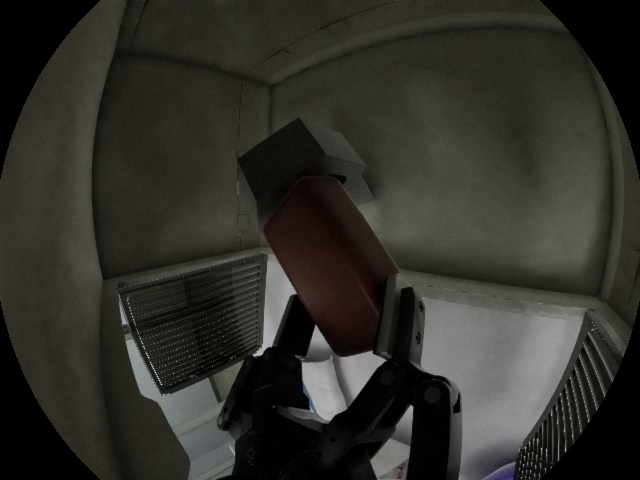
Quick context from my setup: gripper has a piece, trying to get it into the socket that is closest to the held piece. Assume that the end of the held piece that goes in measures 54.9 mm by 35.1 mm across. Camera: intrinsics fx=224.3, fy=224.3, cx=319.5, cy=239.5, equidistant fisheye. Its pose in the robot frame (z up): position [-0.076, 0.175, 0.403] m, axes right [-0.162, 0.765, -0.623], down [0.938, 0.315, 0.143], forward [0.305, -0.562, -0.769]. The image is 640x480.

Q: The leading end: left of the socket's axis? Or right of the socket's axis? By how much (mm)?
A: left, 9.5 mm
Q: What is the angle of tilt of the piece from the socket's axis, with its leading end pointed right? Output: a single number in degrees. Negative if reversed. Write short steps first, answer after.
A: Leading end at [294, 200]
50 mm back along its center line: [337, 268]
If it were straight, that would be at [334, 270]
The difference has a component of 3.4 px right
At about 1.73 px/mm, that's 3.4 / 1.73 = 2.0 mm
Its tail end leans asin(2.0 / 50) = 2° that way, so its leading end points left
Answer: -2
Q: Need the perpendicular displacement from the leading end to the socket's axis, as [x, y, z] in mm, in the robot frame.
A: [2.8, -2.4, -21.0]
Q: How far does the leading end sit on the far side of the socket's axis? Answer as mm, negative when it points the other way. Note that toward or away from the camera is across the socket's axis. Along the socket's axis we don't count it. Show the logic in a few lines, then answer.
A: Leading end at [294, 200], socket at [311, 200]
Gap along the axis ≈ 2.8 mm
Pushed straight in, it lands at [292, 197]
Its miss has a component of 11.8 px towards the camera
Scale that way ≈ 0.62 px/mm
Offset = 11.8 / 0.62 = 19.0 mm
Answer: -19.0
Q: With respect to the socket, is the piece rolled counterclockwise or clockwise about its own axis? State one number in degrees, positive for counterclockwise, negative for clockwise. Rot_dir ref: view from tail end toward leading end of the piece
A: 3
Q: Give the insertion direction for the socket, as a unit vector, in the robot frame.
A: [-0.65, -0.76, 0.00]
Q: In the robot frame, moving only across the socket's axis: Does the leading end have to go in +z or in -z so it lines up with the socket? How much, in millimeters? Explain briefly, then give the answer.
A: Move right ≈ 9.5 mm, along [-0.62, 0.52, -0.59]
Move away from the camera ≈ 19.1 mm, along [0.45, -0.38, -0.81]
z: 9.5 × -0.59 + 19.1 × -0.81 = -21.1 mm
Answer: -z, 21.1 mm
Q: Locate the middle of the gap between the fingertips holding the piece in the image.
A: [347, 284]
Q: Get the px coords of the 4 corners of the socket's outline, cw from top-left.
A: [319, 172], [350, 176], [305, 220], [272, 224]
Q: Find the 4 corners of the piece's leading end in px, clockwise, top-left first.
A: [299, 174], [331, 175], [291, 219], [261, 225]
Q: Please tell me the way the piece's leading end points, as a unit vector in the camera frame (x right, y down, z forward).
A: [-0.52, -0.83, 0.20]
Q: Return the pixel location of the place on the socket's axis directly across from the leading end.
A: [312, 203]
